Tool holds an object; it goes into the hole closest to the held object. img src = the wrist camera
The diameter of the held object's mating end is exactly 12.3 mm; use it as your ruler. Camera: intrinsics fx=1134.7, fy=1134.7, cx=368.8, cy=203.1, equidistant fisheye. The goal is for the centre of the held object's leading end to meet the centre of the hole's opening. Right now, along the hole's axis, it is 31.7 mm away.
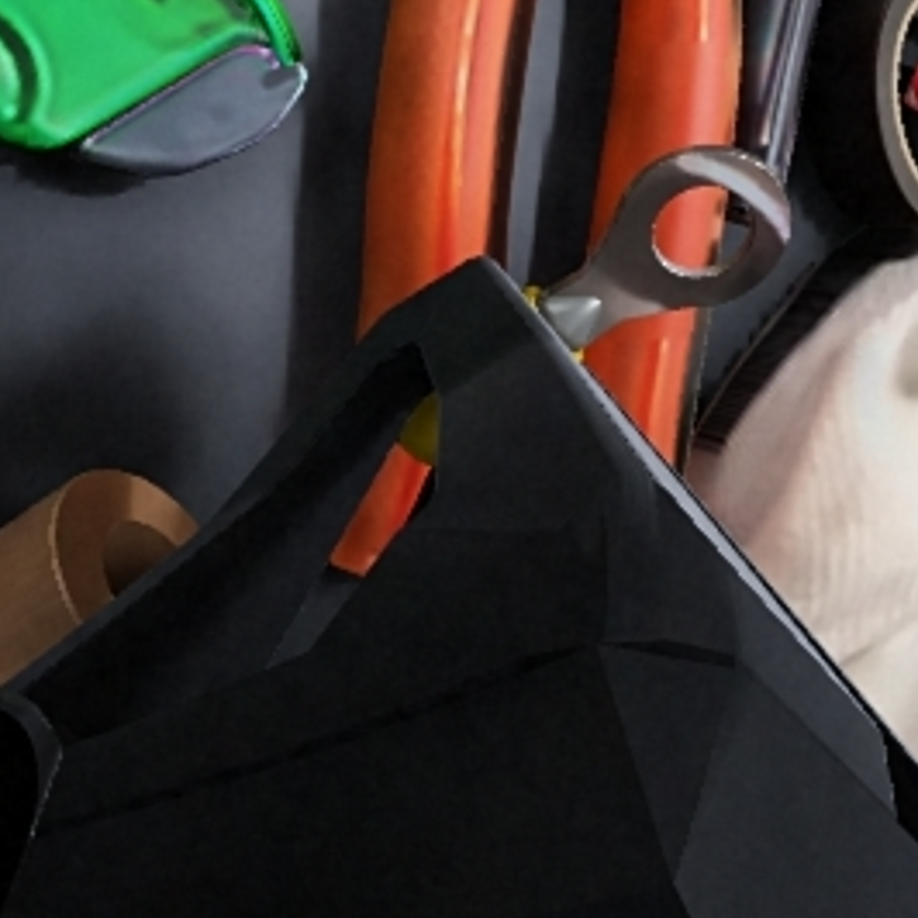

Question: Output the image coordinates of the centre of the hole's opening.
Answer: (155, 583)
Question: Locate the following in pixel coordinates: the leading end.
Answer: (409, 416)
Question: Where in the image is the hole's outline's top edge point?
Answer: (118, 522)
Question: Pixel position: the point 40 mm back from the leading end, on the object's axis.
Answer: (735, 206)
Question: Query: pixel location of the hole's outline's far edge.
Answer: (189, 563)
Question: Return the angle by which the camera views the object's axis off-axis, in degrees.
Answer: 64.1°
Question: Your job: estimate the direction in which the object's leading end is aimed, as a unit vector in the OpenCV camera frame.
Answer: [-0.75, 0.55, 0.37]
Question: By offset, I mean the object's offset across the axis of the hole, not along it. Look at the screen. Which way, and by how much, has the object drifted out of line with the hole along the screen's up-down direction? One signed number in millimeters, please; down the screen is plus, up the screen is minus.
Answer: -0.9 mm
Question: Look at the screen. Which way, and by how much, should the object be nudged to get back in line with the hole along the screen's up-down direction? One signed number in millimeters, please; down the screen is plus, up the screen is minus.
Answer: +0.9 mm
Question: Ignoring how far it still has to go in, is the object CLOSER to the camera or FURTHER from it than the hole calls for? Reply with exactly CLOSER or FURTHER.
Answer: FURTHER
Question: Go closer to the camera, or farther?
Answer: Closer.
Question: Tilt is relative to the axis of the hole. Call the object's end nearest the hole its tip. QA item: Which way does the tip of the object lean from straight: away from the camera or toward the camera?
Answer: The tip leans 5.3° away from the camera.
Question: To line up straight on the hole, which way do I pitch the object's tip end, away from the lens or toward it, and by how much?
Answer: Toward the lens, 5.3°
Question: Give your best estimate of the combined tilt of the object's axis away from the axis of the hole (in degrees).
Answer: 5.4°
